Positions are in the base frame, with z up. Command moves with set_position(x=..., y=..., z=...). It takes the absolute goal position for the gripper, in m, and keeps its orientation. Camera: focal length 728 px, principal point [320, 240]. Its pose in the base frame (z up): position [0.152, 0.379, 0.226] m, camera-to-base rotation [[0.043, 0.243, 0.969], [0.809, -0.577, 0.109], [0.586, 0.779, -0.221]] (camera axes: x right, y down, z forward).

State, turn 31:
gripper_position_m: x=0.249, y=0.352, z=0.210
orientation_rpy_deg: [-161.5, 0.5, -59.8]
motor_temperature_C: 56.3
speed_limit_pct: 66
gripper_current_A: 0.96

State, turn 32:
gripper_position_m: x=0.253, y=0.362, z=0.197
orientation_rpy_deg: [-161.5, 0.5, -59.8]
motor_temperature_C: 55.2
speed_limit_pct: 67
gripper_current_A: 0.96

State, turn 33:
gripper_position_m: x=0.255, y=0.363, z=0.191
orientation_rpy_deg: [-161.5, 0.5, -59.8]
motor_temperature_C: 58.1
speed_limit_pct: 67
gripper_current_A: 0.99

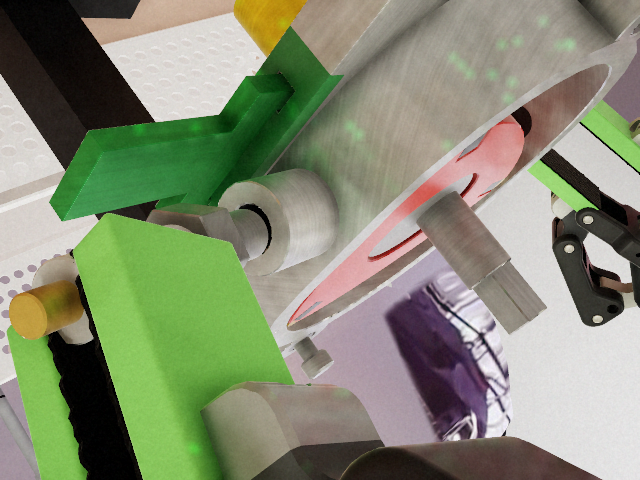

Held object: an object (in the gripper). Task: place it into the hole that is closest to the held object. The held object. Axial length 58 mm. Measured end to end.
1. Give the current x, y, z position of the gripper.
x=0.255, y=0.363, z=0.191
